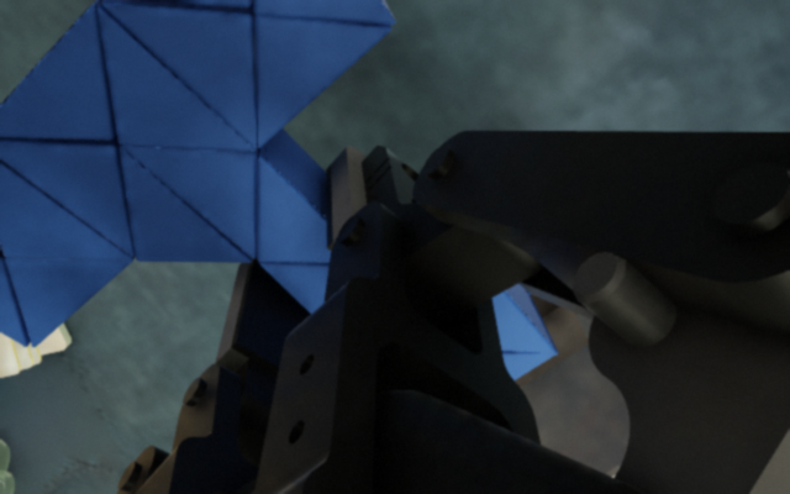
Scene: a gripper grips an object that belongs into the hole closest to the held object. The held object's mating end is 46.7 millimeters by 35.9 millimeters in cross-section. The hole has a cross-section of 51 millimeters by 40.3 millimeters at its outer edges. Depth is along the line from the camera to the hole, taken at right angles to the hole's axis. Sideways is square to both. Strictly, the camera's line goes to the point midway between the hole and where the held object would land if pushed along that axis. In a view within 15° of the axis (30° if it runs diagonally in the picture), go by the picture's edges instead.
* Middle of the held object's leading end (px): (485, 327)
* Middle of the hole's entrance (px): (509, 321)
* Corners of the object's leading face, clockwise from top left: (425, 308), (509, 247), (563, 353), (455, 423)
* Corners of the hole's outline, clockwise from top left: (447, 304), (538, 239), (590, 343), (475, 415)
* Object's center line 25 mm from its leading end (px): (429, 275)
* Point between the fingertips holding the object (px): (329, 243)
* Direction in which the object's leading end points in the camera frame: [0.64, 0.60, 0.48]
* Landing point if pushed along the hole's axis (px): (530, 368)
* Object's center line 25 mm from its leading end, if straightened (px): (427, 277)

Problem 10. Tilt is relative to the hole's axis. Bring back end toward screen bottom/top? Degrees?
Toward screen bottom, 2°

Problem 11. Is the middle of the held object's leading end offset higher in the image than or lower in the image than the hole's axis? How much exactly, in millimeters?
6.3 mm lower

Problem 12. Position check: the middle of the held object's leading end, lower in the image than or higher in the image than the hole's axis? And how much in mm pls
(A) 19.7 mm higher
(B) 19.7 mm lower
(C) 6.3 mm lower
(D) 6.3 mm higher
C

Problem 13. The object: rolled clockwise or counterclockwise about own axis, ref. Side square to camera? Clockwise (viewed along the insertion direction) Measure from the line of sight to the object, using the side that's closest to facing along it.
Clockwise

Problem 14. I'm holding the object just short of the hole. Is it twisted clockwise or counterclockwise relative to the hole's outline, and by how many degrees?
Counterclockwise, 3 degrees.

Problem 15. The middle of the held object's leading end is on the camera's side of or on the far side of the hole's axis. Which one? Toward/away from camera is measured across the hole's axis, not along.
Camera's side

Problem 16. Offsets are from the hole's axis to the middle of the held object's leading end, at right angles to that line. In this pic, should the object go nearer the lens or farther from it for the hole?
Farther
